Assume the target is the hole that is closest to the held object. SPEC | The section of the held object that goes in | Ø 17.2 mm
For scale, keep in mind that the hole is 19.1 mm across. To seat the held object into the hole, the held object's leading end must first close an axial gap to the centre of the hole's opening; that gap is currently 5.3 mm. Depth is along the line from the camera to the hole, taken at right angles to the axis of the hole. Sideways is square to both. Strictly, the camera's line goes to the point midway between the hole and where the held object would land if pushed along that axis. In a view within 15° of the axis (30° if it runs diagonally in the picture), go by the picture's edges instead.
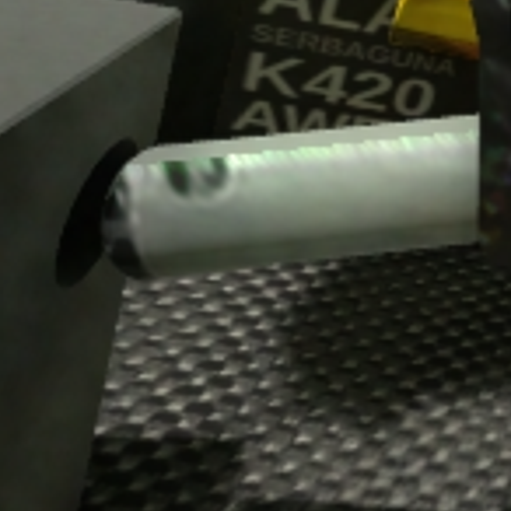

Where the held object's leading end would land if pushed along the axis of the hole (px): (100, 207)

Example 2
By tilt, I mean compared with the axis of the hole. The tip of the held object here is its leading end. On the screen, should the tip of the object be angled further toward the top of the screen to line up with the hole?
Yes

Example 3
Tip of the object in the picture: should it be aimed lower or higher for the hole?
higher

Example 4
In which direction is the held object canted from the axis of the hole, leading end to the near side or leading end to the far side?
Far side
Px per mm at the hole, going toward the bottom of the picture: 8.6
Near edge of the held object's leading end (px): (98, 212)
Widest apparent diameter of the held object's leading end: 137 px
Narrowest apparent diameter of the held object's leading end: 90 px
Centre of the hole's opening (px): (99, 210)
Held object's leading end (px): (148, 212)
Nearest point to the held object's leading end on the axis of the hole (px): (147, 215)
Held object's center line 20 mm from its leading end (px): (303, 195)
